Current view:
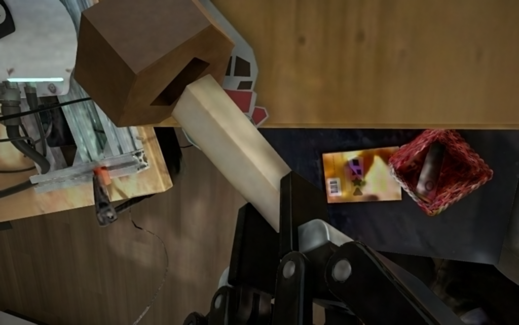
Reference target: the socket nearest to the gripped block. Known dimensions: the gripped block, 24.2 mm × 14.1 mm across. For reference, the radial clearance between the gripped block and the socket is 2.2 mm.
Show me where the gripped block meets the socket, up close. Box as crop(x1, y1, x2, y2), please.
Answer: crop(80, 20, 320, 260)
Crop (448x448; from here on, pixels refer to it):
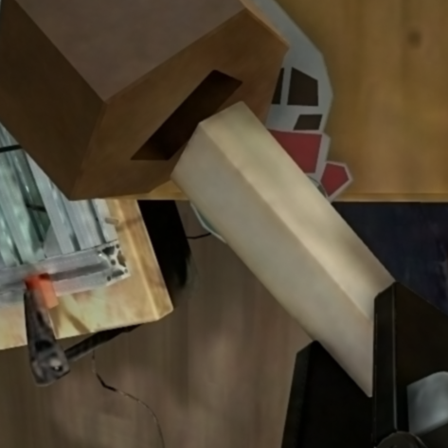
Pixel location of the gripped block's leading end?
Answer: (203, 140)
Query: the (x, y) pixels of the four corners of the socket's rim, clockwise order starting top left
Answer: (213, 68), (243, 82), (168, 160), (128, 159)
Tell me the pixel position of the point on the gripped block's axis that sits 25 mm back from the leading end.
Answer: (272, 219)
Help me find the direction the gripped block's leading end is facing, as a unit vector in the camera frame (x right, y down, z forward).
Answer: [-0.65, -0.76, -0.08]
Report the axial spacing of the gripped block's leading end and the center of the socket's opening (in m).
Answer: 0.0058 m
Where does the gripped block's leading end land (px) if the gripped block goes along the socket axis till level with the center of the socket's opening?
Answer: (187, 121)
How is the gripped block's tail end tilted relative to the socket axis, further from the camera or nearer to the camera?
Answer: further
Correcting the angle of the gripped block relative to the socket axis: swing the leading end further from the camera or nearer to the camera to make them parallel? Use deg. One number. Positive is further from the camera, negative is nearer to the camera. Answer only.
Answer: +3
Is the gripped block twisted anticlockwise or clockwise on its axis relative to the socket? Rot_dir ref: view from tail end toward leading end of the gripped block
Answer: anticlockwise
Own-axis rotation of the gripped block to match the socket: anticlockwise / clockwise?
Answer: clockwise
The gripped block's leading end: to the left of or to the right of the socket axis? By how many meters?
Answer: left, 0.0005 m
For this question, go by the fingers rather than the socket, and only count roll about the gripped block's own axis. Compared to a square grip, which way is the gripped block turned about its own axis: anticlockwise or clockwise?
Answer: anticlockwise
